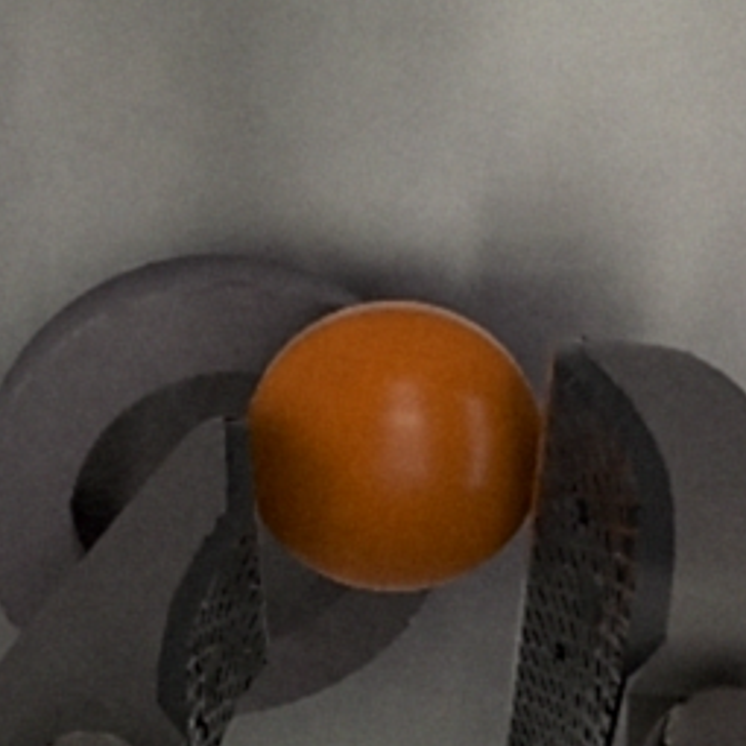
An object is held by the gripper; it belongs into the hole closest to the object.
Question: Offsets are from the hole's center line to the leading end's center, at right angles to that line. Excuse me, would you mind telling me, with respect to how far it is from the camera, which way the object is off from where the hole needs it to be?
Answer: Too near the camera
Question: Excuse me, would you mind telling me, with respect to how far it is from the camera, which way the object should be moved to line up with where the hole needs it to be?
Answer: Farther from the camera
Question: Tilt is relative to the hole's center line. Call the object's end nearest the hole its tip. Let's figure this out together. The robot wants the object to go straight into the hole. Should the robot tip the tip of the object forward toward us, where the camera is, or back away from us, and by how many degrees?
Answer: Forward toward us, 5 degrees.
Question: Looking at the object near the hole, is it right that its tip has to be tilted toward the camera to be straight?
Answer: Yes
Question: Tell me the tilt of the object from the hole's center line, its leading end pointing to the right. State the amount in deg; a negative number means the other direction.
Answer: 12
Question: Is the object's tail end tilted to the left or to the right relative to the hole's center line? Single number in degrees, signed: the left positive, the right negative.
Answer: 12
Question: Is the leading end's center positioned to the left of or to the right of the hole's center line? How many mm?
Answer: 19.6 mm right
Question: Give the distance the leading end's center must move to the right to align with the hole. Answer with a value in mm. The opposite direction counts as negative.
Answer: -19.6
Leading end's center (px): [393, 434]
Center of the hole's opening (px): [229, 518]
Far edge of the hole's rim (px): [283, 637]
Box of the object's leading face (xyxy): [253, 297, 534, 558]
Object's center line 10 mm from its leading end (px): [394, 472]
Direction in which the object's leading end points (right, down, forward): [0.00, -0.41, 0.91]
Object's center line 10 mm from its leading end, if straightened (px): [417, 473]
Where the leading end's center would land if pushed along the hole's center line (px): [380, 411]
